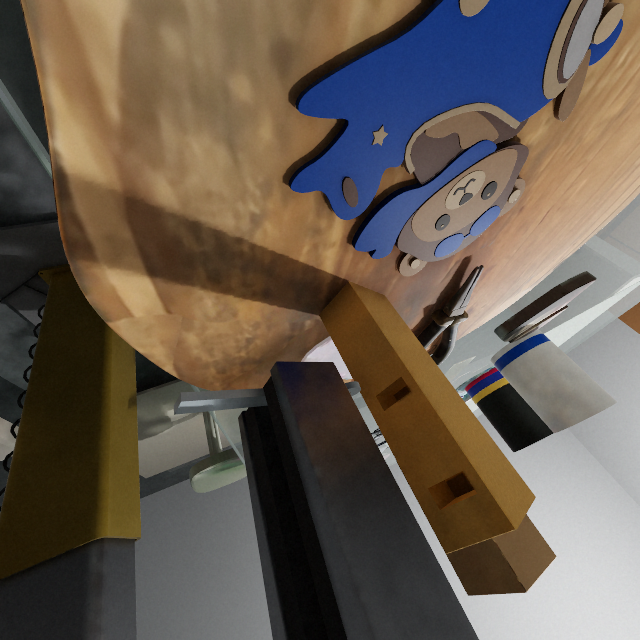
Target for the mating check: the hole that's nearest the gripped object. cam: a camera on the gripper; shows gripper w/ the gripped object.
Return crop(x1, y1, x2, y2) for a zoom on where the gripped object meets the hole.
crop(330, 330, 440, 440)
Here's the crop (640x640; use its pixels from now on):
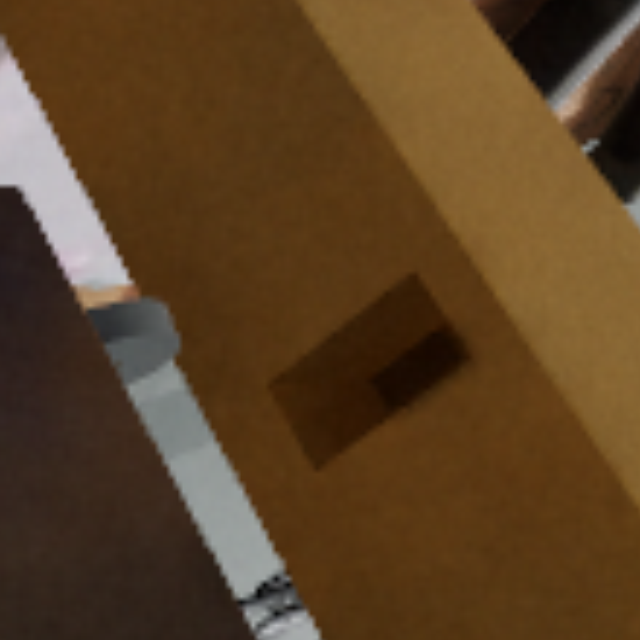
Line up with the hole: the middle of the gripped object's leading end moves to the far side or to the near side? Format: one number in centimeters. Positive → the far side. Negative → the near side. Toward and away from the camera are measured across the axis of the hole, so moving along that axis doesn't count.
-0.06
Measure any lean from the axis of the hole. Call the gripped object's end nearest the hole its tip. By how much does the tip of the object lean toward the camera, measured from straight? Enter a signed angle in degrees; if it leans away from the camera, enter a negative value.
8°
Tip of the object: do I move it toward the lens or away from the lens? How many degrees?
Away from the lens, 8°
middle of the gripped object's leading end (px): x=154, y=350
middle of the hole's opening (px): x=364, y=372
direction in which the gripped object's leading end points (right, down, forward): [0.79, 0.10, 0.60]
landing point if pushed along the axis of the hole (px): x=354, y=344
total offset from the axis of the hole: 0.23 cm
